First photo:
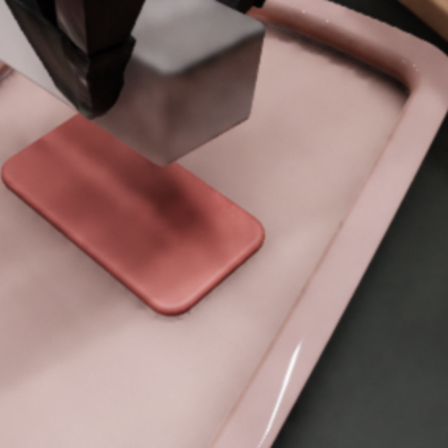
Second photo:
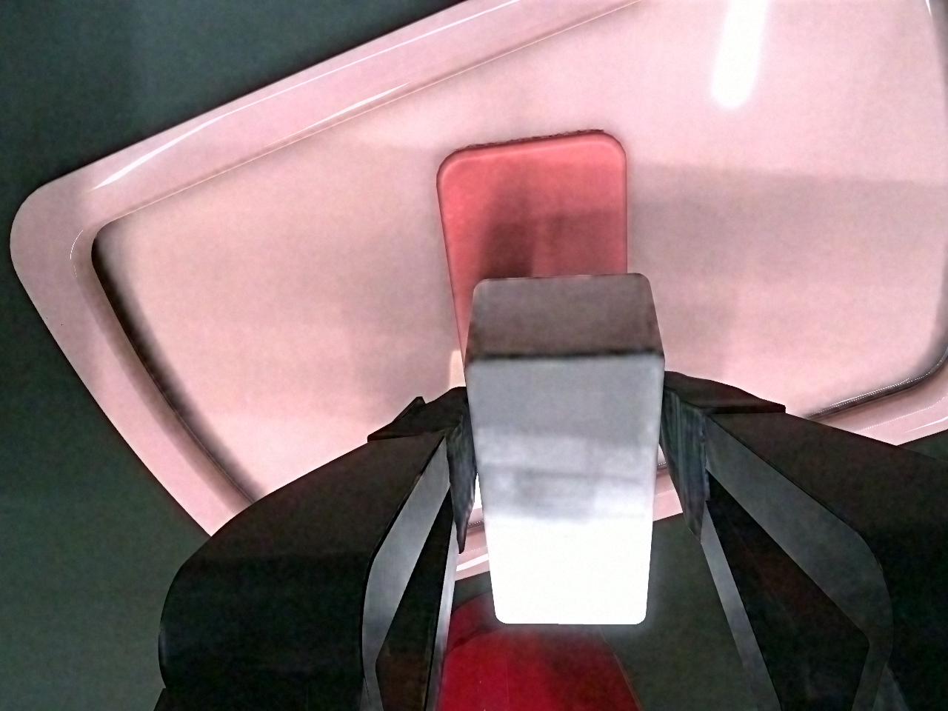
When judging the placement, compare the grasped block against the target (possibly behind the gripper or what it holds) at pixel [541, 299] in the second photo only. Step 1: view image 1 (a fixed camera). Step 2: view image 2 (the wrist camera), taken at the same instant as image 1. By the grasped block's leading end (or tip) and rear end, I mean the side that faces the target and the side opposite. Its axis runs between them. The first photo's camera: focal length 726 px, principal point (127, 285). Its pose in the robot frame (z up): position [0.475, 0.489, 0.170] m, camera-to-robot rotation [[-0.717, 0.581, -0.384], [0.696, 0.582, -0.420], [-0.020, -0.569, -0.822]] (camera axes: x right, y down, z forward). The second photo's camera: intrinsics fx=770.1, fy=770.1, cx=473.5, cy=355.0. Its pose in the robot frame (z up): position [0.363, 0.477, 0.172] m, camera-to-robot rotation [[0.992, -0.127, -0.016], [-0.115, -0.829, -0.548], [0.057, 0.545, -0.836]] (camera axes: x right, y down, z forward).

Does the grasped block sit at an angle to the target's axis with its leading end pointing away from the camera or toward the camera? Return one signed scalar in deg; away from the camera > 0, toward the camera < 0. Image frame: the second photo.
-3
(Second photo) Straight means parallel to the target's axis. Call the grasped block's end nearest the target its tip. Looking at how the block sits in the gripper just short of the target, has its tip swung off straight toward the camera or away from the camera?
Its tip has swung 3° toward the camera.
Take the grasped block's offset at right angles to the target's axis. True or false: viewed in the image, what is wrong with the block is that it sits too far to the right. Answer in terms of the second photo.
False
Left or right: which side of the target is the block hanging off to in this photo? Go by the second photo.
left
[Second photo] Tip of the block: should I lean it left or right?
Left.
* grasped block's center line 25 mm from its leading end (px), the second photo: (567, 511)
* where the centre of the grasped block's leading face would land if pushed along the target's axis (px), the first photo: (111, 183)
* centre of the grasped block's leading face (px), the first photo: (106, 84)
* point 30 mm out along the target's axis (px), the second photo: (560, 368)
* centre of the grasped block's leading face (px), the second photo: (564, 418)
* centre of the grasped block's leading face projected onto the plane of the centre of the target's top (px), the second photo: (541, 326)
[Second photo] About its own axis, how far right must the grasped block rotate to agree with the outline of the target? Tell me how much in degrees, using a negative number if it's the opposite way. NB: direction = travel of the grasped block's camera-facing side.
-1
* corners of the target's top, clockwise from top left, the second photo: (430, 156), (629, 130), (630, 413), (472, 434)
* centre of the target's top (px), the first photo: (128, 197)
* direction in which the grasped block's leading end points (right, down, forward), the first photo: [-0.02, 0.68, 0.73]
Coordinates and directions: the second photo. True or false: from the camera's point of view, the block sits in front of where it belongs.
False
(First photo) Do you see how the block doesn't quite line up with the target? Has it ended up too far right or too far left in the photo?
It's ended up too far left.
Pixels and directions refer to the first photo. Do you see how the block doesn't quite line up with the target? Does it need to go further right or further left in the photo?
It needs to go further right.
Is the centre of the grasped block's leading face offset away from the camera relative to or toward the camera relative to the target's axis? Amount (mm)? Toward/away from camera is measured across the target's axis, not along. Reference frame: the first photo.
away, 6.1 mm
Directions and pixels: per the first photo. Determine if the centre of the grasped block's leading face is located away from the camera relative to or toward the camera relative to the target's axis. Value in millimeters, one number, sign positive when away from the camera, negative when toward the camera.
6.1
